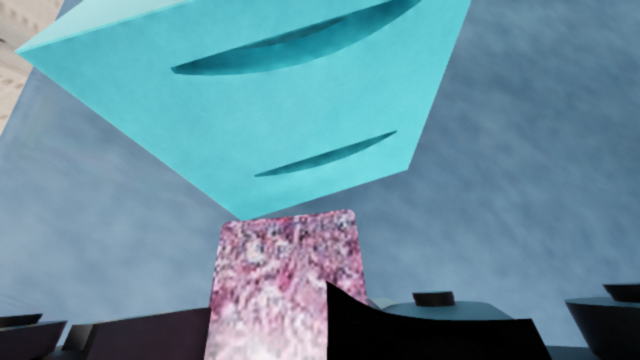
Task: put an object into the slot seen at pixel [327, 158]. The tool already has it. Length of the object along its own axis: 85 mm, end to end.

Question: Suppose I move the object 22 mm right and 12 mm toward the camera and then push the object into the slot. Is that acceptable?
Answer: Not yet. Tilt the object's tail end 12° right and 6° toward the camera, pivoting on its leading end. Then make that move, and guide it straight in.
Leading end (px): (286, 216)
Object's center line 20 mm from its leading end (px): (286, 268)
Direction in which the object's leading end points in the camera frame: [-0.06, -0.88, 0.47]
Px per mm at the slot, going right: 2.4
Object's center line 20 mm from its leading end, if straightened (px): (296, 265)
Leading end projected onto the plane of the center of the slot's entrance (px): (281, 187)
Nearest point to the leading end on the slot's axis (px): (338, 186)
